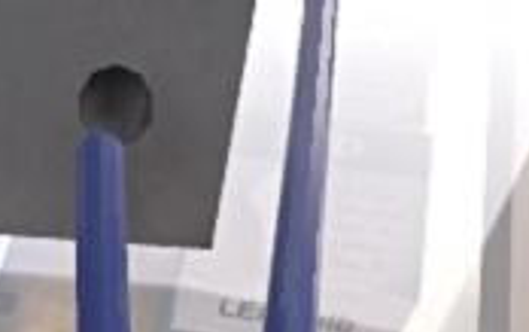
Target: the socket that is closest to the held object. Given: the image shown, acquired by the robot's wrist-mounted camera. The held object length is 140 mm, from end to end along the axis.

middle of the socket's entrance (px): (115, 108)
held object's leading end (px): (99, 154)
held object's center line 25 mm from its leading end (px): (102, 292)
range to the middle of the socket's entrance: 15.0 cm
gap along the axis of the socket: 20.0 mm
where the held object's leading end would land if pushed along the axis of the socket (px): (117, 76)
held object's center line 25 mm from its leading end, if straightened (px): (73, 267)
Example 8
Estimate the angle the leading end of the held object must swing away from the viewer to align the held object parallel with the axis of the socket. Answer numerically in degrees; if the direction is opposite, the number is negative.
9
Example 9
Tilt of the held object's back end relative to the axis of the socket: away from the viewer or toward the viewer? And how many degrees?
away, 9°
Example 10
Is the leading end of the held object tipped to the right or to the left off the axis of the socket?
left
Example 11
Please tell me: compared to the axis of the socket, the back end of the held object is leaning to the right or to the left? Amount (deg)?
right, 12°
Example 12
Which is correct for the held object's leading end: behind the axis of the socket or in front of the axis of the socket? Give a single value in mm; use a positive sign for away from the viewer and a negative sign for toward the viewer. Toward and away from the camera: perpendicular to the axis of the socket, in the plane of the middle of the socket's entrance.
-5.2
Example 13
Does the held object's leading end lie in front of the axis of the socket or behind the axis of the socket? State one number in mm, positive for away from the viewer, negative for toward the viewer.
-5.2
